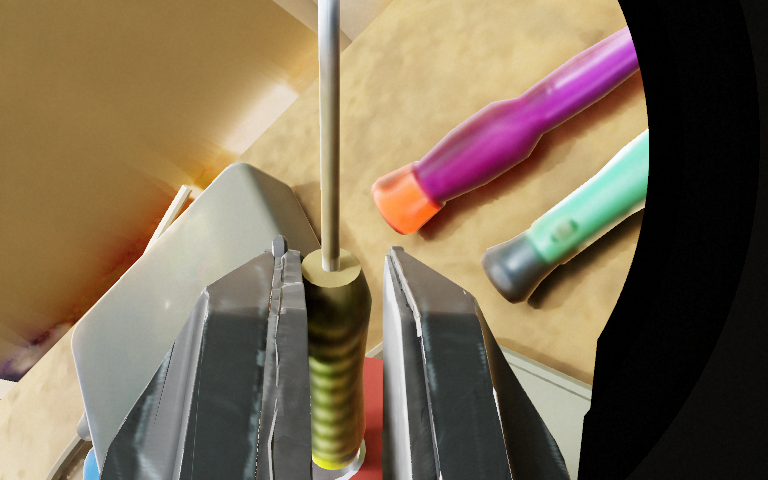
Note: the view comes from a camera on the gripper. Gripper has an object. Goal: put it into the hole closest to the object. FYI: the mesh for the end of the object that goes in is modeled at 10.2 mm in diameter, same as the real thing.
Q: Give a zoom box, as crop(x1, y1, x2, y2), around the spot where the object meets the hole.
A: crop(220, 240, 460, 480)
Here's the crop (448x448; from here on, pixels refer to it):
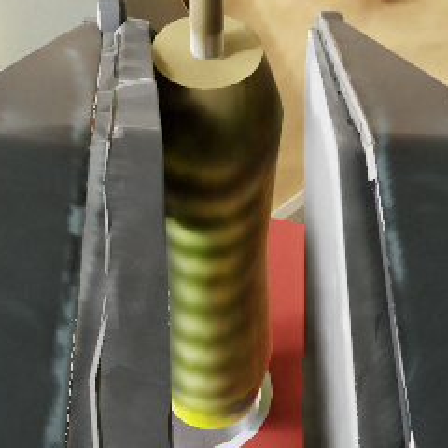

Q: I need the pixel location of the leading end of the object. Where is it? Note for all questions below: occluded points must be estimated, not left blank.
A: (212, 390)

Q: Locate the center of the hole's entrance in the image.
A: (194, 392)

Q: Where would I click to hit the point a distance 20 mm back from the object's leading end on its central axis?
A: (210, 239)

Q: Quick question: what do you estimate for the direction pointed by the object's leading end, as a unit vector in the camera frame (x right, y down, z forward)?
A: [-0.03, 0.76, 0.65]

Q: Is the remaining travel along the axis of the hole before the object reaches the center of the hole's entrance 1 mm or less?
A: Yes

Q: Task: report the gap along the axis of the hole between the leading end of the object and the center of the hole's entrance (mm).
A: 0

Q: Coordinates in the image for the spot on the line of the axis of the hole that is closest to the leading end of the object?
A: (193, 389)

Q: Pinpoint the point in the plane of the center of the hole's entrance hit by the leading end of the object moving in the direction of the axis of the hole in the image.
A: (212, 393)

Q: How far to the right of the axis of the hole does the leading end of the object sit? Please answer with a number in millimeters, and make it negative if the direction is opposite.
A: 2

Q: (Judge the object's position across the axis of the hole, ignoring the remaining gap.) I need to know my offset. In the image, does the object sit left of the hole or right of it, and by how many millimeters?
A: Right of it, 2 mm
